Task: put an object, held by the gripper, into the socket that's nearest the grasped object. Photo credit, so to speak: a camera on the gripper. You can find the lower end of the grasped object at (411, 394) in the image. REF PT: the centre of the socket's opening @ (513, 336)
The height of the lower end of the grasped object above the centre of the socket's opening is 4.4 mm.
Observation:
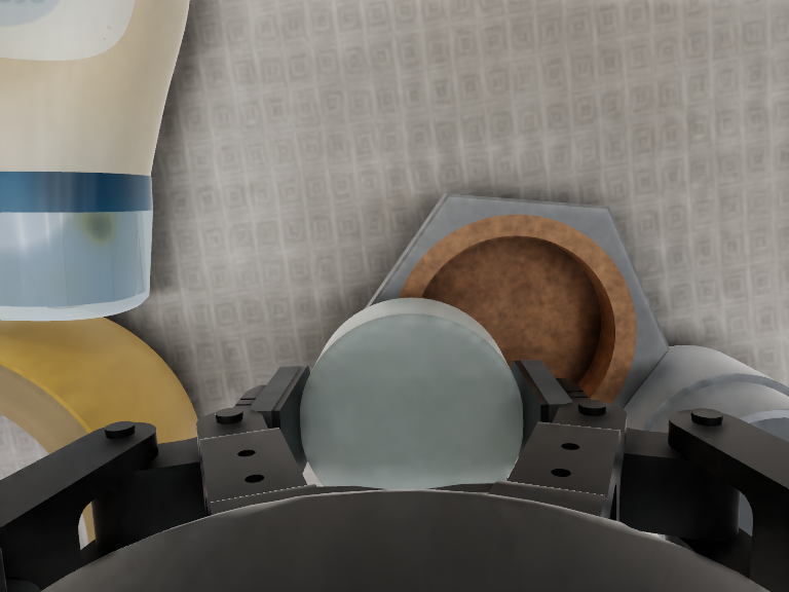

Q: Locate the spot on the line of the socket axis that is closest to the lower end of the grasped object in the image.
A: (516, 340)
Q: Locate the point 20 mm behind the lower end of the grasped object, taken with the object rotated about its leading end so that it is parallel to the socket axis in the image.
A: (411, 421)
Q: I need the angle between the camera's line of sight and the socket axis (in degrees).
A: 15°
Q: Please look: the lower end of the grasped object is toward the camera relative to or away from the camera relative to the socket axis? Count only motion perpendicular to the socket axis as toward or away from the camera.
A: Away
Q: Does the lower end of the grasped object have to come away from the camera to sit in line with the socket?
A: No
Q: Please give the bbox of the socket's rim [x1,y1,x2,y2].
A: [412, 235, 615, 433]
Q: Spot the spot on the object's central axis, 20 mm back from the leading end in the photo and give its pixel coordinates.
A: (411, 422)
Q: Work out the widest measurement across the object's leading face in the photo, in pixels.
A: 198 px
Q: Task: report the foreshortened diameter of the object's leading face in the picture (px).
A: 189 px
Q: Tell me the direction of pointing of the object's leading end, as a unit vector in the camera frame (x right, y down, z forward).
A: [0.03, -0.17, 0.99]
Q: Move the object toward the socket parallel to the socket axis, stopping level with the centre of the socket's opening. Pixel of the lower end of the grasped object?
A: (411, 389)
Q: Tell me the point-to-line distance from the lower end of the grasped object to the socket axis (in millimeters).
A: 30.5 mm
